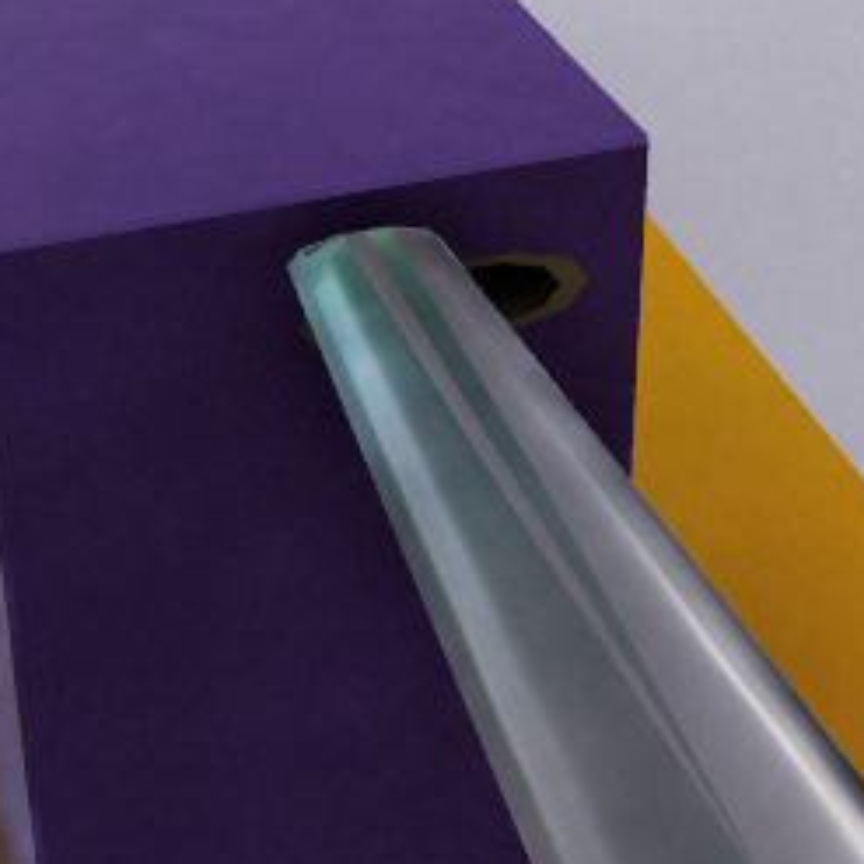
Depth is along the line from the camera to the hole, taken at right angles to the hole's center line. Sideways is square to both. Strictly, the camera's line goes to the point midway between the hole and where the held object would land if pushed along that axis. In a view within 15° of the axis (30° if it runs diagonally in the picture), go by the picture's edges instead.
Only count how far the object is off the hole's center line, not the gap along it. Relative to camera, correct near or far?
Far
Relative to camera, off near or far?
Near
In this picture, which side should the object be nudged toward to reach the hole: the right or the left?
It should be nudged toward the right.
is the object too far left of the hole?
yes
